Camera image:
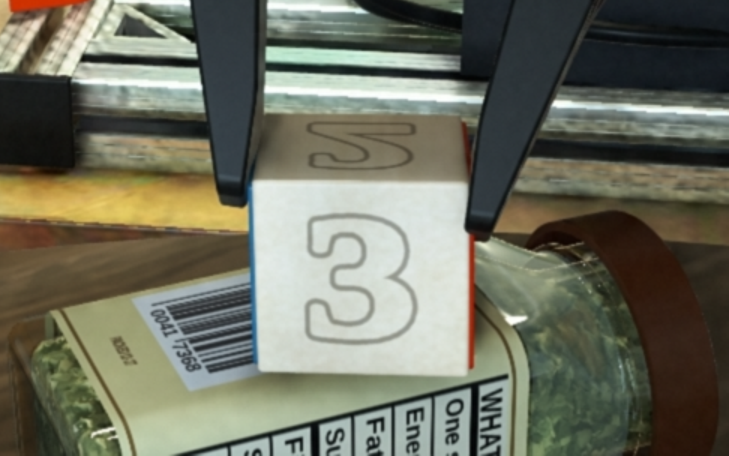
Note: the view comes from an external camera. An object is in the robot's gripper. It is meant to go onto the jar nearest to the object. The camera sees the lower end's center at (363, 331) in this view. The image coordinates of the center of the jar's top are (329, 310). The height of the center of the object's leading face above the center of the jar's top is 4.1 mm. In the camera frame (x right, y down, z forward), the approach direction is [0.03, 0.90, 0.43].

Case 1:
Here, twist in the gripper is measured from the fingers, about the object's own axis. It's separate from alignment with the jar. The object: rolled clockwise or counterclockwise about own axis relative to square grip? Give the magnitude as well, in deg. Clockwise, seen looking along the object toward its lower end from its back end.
counterclockwise, 4°

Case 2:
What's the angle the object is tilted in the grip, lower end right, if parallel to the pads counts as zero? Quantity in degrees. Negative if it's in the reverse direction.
6

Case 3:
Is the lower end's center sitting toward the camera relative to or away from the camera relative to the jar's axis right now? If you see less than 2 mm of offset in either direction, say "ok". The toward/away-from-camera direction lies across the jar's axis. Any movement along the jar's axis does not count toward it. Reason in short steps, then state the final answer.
Lower end at (363, 331), jar at (329, 310)
Gap along the axis ≈ 4.1 mm
Pushed straight on, it lands at (362, 355)
Its miss has a component of 43.8 px toward the camera
Scale that way ≈ 3.5 px/mm
Offset = 43.8 / 3.5 = 12.5 mm
Answer: toward

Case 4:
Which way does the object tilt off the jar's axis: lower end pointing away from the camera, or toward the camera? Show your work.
Lower end at (363, 331)
20 mm back along its center line: (363, 207)
If it were straight, that would be at (365, 214)
The difference has a component of 8.0 px away from the camera
At about 3.3 px/mm, that's 8.0 / 3.3 = 2.4 mm
Its back end leans asin(2.4 / 20) = 7° that way, so its lower end points toward the camera
Answer: toward

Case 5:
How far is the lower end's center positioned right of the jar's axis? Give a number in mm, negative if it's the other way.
5.1

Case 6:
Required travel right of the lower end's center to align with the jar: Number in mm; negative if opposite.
-5.1
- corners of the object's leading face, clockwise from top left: (263, 289), (465, 293), (473, 379), (251, 373)
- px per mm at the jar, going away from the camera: 3.4
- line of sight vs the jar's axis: 58°
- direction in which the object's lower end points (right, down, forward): [0.03, 0.95, 0.32]
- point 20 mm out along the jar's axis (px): (331, 197)
